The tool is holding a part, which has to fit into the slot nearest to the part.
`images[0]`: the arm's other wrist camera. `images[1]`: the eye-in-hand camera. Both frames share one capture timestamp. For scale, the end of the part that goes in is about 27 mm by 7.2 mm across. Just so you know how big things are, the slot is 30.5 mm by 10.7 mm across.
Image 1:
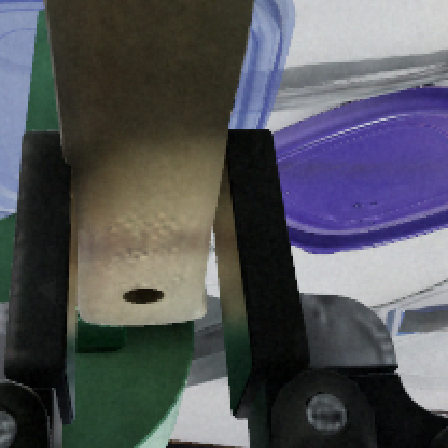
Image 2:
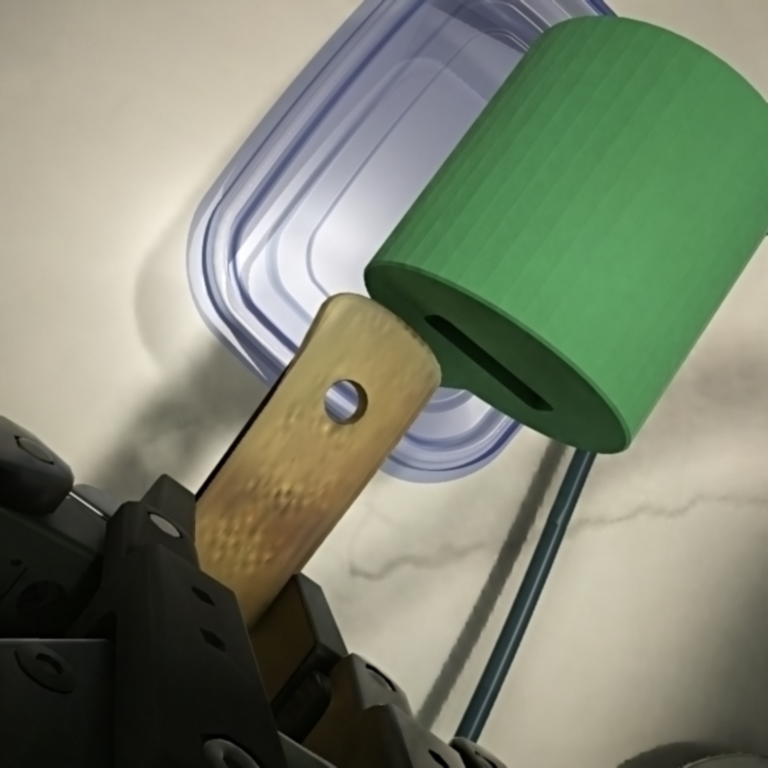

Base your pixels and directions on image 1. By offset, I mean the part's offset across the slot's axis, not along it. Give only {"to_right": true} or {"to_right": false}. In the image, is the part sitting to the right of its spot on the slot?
{"to_right": true}
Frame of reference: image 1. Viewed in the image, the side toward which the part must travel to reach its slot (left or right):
Left
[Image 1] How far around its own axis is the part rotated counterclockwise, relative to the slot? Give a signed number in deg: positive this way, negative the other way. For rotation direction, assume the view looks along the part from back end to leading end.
0
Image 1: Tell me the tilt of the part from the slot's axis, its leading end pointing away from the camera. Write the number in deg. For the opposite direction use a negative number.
-3
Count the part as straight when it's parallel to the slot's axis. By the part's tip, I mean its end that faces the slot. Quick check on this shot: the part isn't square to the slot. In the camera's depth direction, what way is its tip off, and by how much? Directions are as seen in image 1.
Toward the camera, 3°
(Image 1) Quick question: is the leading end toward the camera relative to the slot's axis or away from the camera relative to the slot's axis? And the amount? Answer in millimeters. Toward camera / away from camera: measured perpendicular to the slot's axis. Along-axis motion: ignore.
Away, 0.2 mm
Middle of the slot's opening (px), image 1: (56, 330)
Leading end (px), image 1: (143, 312)
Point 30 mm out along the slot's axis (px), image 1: (43, 284)
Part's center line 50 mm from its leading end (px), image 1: (147, 207)
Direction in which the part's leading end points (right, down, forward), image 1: [-0.06, 0.53, 0.85]
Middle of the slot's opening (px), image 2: (488, 364)
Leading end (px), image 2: (400, 318)
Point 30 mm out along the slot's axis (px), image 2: (400, 491)
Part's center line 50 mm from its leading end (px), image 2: (240, 535)
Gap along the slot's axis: 3.7 mm
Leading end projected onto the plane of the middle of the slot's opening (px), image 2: (411, 303)
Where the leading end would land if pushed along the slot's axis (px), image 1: (143, 317)
